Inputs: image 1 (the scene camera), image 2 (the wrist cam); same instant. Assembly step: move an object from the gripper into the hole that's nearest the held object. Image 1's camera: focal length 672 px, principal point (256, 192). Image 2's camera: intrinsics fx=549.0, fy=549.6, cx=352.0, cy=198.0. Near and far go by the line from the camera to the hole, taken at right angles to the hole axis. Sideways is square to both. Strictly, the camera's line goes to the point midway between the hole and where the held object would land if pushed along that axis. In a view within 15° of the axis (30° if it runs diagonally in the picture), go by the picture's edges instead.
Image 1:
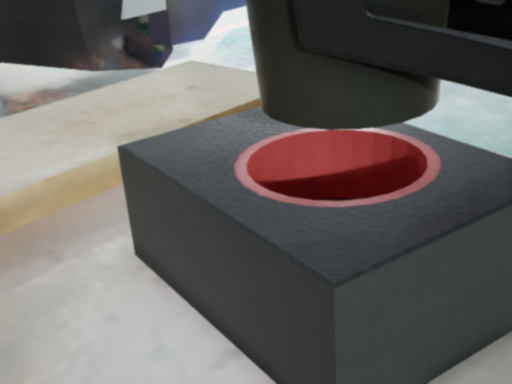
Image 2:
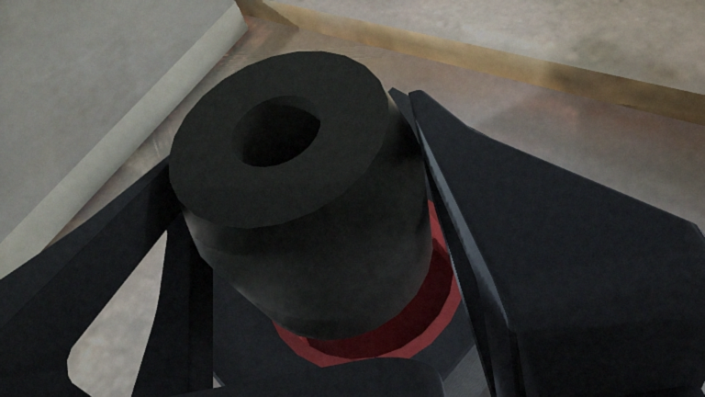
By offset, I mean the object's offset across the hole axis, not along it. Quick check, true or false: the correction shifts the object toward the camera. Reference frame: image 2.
False
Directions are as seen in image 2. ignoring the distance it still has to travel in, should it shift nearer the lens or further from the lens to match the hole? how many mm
further from the lens, 2.9 mm
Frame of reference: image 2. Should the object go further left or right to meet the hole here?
right
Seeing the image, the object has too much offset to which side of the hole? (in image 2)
The left
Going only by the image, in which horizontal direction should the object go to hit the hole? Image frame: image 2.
Rightward
